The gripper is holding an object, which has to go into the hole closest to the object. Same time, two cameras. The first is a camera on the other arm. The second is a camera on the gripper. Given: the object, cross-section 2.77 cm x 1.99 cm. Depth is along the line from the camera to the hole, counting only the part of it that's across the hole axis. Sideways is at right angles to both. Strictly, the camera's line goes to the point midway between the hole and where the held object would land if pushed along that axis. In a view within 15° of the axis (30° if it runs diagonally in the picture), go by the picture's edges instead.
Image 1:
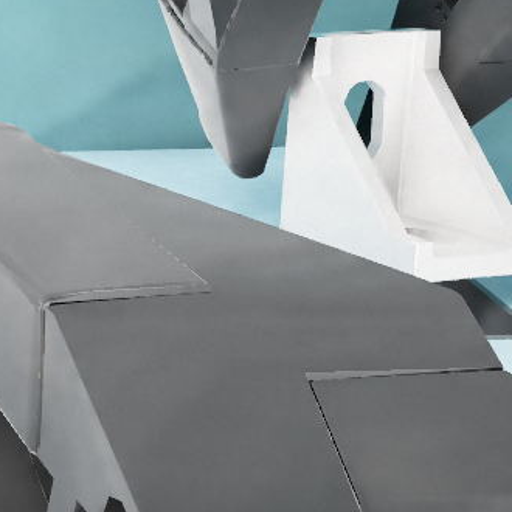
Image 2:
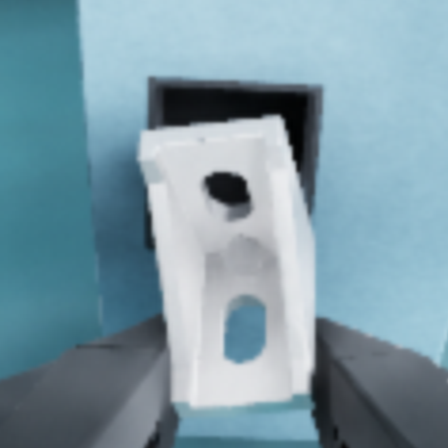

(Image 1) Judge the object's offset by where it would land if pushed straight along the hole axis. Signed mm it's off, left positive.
-1 mm

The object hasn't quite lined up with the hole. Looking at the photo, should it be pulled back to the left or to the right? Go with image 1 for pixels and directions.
It should be pulled back to the left.

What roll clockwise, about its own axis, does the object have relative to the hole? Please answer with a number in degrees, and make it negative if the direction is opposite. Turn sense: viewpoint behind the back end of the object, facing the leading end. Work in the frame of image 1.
-13.2
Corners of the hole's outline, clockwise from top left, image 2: (150, 85), (321, 93), (301, 251), (152, 244)
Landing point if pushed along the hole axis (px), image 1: (401, 297)

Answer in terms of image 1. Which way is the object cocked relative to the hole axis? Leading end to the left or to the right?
Right

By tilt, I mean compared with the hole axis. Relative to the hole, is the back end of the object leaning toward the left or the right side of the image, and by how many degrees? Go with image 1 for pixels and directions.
Toward the left side, 3.8 degrees
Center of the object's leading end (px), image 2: (230, 189)
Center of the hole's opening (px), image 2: (230, 173)
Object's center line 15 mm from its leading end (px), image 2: (227, 279)
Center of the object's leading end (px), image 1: (407, 255)

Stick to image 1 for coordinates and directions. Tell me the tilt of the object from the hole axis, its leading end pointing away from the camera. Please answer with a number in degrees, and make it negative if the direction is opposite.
-6.6

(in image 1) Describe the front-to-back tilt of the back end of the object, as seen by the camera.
Leaning away from the camera

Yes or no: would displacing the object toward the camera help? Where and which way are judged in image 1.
No
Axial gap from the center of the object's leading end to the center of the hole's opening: 6 mm

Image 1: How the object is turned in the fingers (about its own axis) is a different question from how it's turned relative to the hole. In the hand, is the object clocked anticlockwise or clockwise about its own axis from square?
Anticlockwise
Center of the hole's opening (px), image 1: (393, 290)
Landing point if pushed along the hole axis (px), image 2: (231, 160)
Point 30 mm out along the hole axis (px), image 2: (223, 338)
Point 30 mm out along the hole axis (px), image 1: (427, 66)
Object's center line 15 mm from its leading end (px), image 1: (417, 139)

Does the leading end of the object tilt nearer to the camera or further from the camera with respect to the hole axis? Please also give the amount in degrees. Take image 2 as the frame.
7.6 degrees nearer

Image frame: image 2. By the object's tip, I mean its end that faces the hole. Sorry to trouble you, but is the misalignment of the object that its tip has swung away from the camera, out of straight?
No
